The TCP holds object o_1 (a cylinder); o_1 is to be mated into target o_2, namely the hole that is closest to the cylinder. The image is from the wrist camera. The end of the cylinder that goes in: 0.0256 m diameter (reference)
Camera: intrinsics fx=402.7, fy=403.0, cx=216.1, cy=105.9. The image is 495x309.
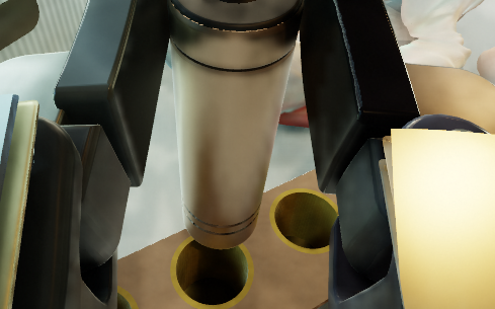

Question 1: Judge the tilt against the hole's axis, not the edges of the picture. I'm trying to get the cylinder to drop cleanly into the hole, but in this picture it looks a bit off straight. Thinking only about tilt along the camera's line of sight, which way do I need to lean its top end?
Away from the camera

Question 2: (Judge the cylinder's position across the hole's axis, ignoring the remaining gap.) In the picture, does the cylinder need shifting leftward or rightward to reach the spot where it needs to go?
It needs shifting leftward.

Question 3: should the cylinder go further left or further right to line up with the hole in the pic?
further left

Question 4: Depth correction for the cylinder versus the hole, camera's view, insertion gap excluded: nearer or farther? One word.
nearer
